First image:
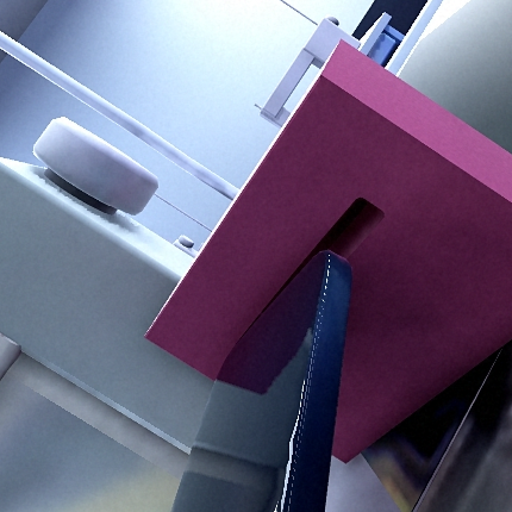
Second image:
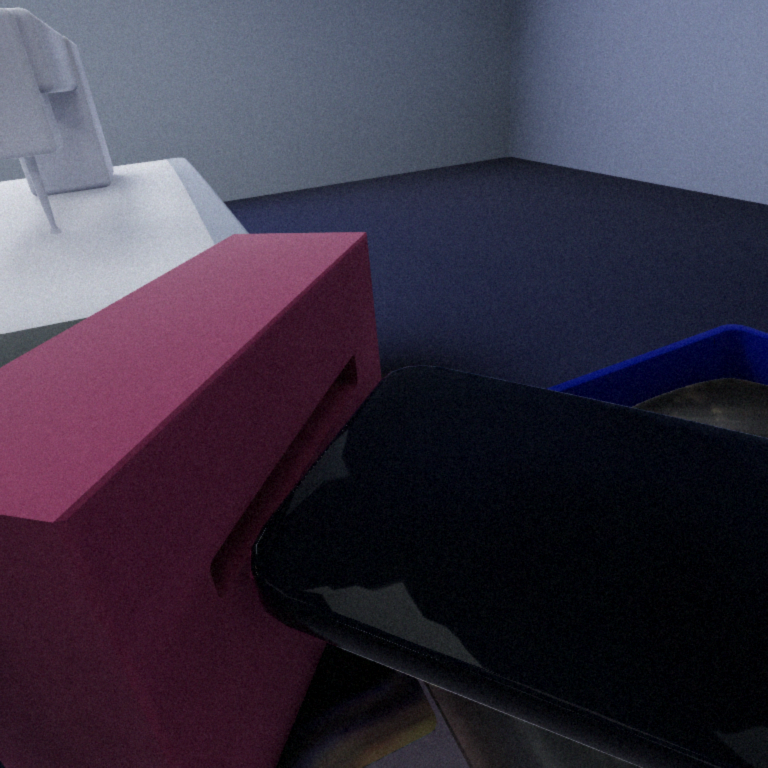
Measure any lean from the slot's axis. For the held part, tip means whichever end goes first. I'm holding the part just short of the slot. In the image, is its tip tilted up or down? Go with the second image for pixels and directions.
Up
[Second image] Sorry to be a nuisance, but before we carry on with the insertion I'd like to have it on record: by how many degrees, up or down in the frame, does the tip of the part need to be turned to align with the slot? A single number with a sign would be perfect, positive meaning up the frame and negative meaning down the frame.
-9.6°
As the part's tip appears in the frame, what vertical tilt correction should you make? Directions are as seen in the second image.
Tip tilted down
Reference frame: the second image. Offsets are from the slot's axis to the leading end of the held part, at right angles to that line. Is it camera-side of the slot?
Yes.
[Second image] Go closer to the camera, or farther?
Farther.
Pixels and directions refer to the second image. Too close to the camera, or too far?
Too close.
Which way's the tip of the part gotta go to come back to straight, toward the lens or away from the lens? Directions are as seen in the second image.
Toward
